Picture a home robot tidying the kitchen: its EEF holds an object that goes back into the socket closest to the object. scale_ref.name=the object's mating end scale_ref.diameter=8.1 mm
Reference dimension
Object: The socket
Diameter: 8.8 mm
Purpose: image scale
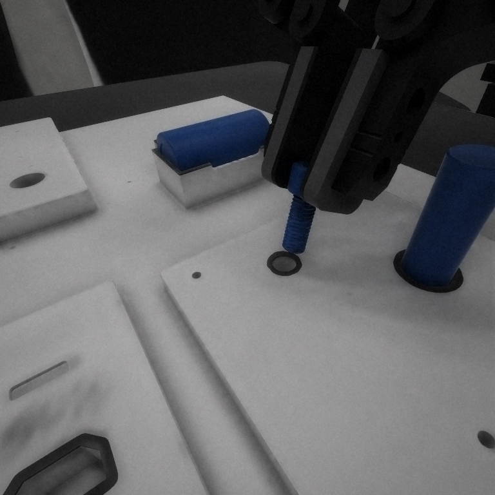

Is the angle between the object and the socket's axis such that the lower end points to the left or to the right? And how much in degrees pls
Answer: 8.4 degrees left
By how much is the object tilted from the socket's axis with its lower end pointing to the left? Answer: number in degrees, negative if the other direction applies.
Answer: 8.4
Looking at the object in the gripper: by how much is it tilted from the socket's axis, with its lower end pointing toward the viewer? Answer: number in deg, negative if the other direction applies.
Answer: 12.2
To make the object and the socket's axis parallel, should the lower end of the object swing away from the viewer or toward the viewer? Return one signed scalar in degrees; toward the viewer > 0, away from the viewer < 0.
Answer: -12.2
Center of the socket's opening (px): (284, 262)
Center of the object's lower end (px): (293, 247)
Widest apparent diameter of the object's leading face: 23 px
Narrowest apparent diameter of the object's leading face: 11 px
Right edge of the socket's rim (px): (296, 263)
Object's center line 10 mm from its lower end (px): (299, 222)
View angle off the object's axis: 61.5 degrees
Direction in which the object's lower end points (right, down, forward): [-0.13, 0.86, 0.50]
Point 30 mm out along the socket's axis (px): (287, 191)
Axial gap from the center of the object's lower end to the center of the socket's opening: 8 mm
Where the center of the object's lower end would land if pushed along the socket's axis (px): (292, 263)
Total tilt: 14.7 degrees
